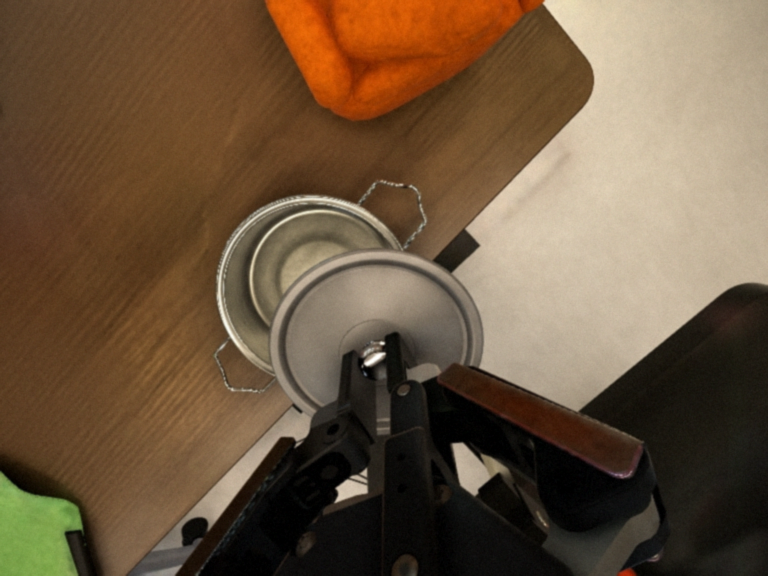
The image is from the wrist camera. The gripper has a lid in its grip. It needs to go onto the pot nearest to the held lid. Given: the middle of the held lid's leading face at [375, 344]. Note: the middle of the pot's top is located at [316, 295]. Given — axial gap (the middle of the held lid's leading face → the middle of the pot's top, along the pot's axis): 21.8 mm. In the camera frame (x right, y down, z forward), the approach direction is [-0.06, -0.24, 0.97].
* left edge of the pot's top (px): [214, 282]
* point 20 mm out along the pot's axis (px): [311, 307]
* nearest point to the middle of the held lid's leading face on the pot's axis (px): [310, 308]
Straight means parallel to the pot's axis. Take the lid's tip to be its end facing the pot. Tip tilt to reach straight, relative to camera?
9° away from the camera.
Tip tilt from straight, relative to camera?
9° toward the camera.
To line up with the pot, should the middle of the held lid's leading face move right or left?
left
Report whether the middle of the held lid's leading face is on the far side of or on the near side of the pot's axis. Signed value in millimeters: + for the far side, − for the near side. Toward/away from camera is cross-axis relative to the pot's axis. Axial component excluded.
13.2
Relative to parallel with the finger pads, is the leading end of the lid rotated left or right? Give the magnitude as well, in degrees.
2° left
